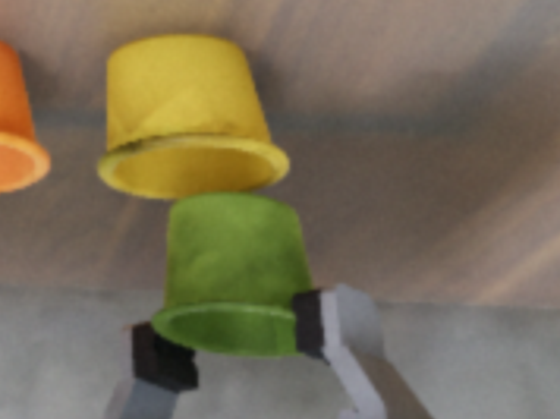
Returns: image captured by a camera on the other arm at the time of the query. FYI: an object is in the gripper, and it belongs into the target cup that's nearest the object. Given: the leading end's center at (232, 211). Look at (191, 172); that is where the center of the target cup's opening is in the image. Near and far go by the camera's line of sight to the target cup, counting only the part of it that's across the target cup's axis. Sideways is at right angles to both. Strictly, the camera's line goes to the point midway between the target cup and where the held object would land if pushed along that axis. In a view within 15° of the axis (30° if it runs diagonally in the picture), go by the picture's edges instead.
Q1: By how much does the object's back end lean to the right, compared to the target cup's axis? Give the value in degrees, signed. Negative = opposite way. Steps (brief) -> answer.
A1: Leading end at (232, 211)
30 mm back along its center line: (240, 308)
If it were straight, that would be at (248, 310)
The difference has a component of 8.0 px to the left
At about 3.62 px/mm, that's 8.0 / 3.62 = 2.2 mm
Its back end leans asin(2.2 / 30) = 4° that way, so its leading end points to the right
So: -4

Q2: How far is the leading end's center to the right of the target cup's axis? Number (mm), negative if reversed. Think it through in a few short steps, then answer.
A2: Leading end at (232, 211), target cup at (191, 172)
Gap along the axis ≈ 9.3 mm
Pushed straight in, it lands at (227, 182)
Its miss has a component of 34.2 px to the right
Scale that way ≈ 3.43 px/mm
Offset = 34.2 / 3.43 = 10.0 mm
So: 10.0

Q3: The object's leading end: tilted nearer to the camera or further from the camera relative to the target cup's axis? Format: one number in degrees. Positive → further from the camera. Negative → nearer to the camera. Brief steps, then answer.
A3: If it were straight, the object would be seen about 72° from end-on
It's seen about 69° from end-on
Its back end leans 72 - 69 = 3° nearer to the camera, so its leading end points further from the camera
So: 3
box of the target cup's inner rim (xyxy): [112, 146, 273, 196]
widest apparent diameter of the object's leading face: 129 px
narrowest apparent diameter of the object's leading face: 43 px
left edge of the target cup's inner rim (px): (112, 176)
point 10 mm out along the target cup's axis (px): (196, 204)
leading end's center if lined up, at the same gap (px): (196, 202)
